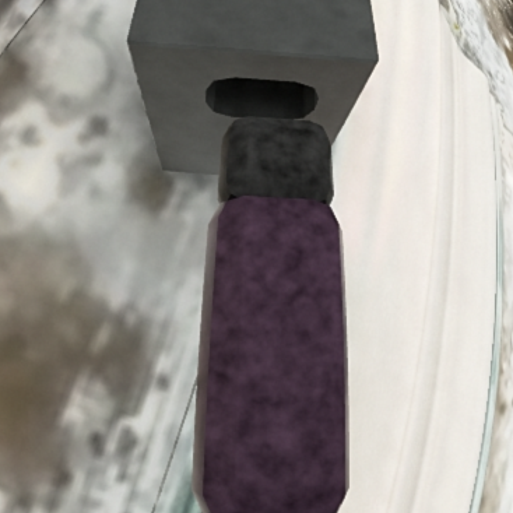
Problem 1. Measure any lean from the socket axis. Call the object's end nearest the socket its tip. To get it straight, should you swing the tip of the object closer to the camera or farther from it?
closer
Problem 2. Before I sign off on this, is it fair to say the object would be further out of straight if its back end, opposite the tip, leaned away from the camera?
No
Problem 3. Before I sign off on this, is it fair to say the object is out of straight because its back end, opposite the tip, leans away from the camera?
No
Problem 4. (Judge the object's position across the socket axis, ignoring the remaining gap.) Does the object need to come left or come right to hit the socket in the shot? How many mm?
Left, 2.8 mm
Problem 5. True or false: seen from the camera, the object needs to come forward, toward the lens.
False
